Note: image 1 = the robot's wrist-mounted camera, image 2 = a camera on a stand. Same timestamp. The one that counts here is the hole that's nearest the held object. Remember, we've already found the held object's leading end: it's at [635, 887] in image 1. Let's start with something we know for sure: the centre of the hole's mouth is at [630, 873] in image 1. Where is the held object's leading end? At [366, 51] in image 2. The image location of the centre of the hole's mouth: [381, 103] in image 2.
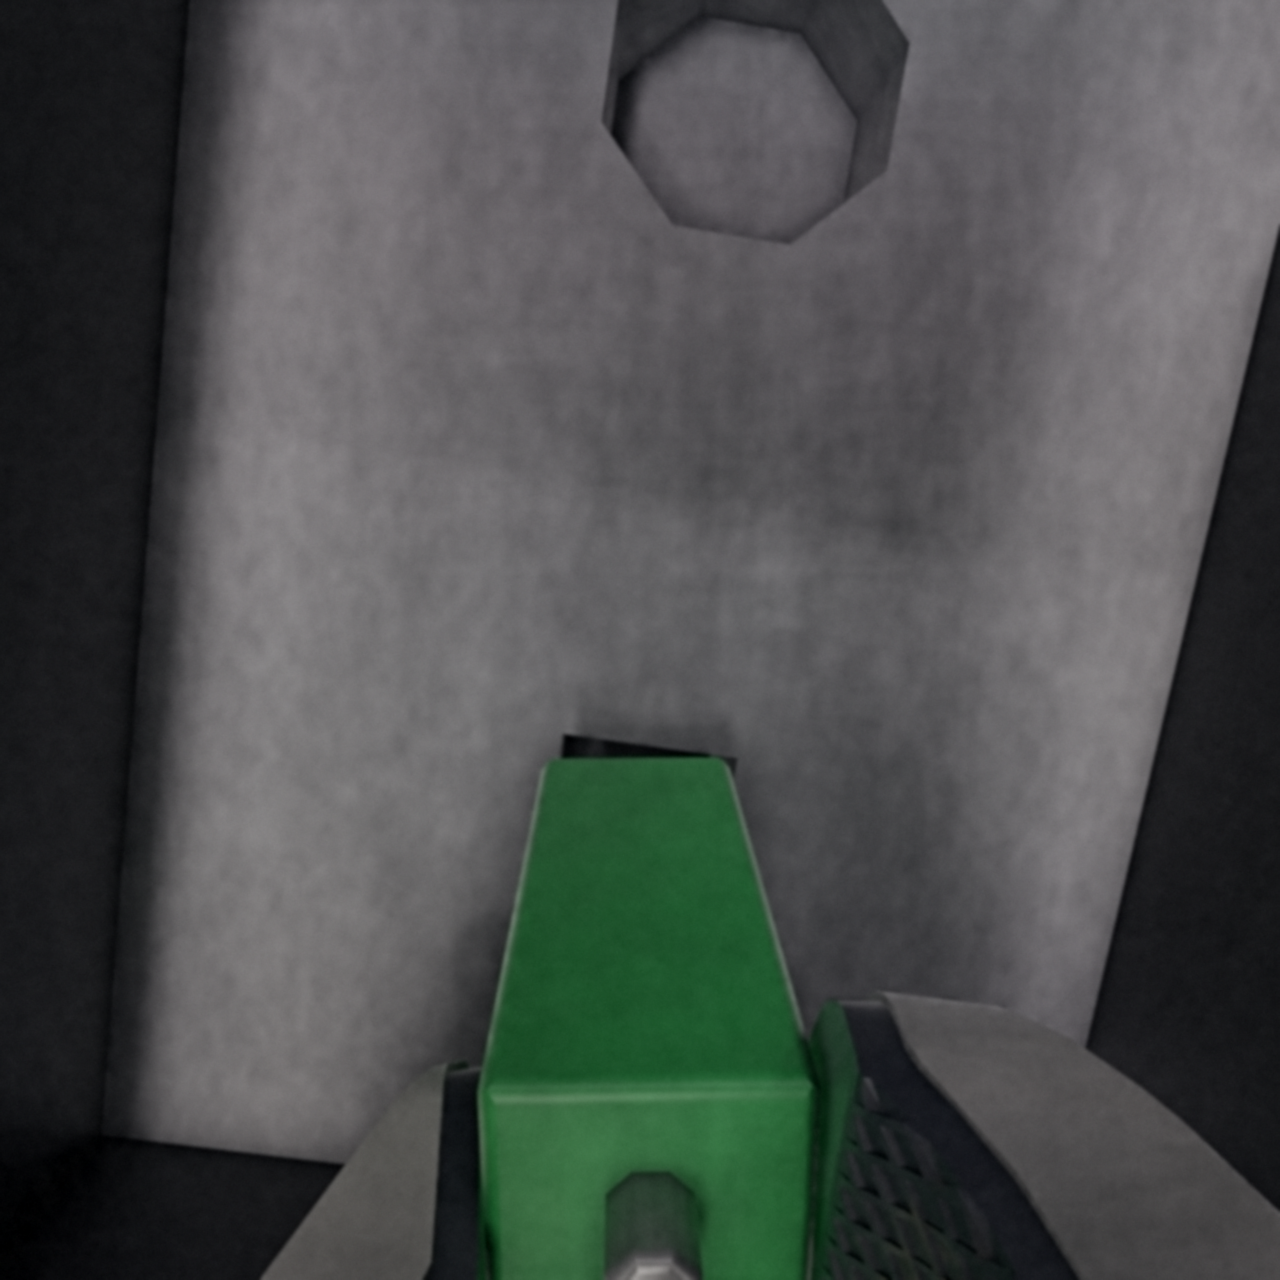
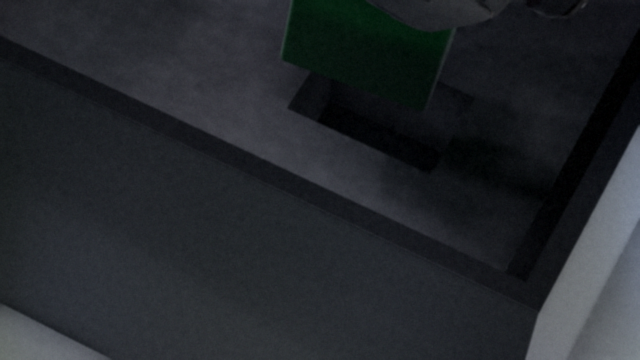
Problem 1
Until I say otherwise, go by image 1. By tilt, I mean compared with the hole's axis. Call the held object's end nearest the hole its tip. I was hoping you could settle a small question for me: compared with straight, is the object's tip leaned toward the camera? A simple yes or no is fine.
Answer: Yes

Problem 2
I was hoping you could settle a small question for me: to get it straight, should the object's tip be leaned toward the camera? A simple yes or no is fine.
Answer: No

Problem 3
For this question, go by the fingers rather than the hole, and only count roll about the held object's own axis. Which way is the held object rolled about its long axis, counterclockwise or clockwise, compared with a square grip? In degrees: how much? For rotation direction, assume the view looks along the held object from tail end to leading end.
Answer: 0 deg

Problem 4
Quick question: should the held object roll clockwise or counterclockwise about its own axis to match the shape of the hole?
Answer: clockwise

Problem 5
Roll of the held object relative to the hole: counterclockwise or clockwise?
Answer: counterclockwise

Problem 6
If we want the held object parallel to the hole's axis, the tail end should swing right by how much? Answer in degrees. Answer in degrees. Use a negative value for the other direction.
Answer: 0

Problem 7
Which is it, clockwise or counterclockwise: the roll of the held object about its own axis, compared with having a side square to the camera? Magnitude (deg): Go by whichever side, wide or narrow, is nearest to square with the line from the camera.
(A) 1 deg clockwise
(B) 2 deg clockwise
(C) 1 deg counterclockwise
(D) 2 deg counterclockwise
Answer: B

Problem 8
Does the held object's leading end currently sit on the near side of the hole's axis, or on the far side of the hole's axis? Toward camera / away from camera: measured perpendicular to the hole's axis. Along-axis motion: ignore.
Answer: near side

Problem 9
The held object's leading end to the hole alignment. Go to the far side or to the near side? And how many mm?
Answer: far side, 4.4 mm

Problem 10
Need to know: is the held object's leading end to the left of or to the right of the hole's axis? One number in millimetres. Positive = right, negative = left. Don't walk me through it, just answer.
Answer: 0.6
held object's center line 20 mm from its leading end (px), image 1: [639, 1000]
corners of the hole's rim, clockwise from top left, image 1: [561, 732], [738, 757], [695, 1007], [524, 985]
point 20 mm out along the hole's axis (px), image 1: [632, 949]
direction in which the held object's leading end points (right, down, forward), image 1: [-0.02, -0.25, 0.97]
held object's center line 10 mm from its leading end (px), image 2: [373, 22]
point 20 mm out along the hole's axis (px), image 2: [388, 44]
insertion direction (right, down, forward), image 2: [-0.04, 0.53, 0.85]
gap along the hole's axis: 14.9 mm
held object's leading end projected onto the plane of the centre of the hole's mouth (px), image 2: [361, 95]
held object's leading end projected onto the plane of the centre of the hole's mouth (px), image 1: [633, 838]
